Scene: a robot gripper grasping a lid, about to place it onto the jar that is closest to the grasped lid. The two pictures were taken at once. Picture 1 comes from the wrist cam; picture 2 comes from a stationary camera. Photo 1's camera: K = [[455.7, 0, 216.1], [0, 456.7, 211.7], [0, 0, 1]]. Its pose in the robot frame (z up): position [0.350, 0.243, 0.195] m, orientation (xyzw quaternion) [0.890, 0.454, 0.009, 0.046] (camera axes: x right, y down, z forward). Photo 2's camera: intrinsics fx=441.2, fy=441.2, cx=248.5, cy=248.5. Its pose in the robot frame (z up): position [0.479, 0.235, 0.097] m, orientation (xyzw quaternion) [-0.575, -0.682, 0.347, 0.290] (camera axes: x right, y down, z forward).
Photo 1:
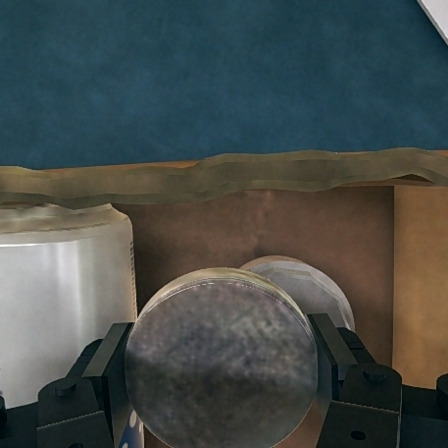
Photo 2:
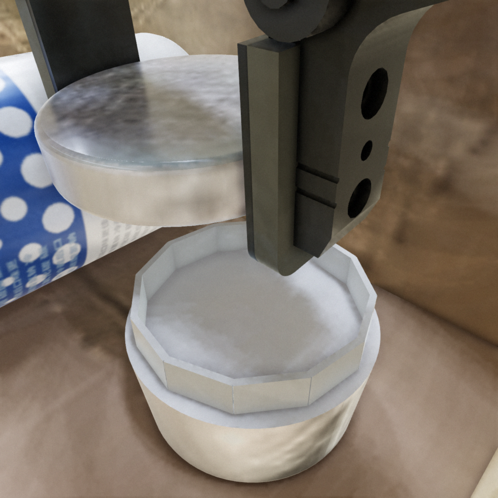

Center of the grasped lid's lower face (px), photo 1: (221, 354)
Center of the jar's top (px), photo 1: (284, 340)
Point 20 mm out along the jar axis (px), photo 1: (292, 364)
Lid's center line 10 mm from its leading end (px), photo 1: (221, 370)
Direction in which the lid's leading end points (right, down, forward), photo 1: [0.01, -0.16, 0.99]
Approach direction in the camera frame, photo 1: [0.03, -0.09, 1.00]
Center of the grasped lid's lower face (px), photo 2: (191, 150)
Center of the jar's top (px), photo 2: (252, 284)
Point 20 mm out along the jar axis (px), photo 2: (253, 200)
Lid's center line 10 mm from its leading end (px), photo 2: (185, 103)
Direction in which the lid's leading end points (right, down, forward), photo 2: [0.04, 0.77, 0.64]
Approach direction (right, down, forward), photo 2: [0.00, 0.81, 0.59]
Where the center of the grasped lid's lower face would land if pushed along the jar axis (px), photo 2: (198, 234)
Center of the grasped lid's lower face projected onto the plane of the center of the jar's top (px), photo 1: (222, 330)
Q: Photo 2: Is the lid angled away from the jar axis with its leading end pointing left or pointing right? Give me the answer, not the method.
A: Right
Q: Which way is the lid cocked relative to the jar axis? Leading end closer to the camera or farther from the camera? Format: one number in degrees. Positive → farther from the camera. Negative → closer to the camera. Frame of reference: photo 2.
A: +3
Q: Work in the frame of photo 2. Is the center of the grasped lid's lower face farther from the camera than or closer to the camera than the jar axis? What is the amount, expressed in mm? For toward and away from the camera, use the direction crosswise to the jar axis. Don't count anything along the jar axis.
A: Farther, 19.5 mm
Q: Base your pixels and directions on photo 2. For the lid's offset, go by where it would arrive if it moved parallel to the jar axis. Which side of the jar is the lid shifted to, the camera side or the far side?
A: The far side, 19.5 mm.
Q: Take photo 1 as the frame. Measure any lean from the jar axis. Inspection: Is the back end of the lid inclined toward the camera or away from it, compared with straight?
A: The back end is inclined 4° away from the camera.
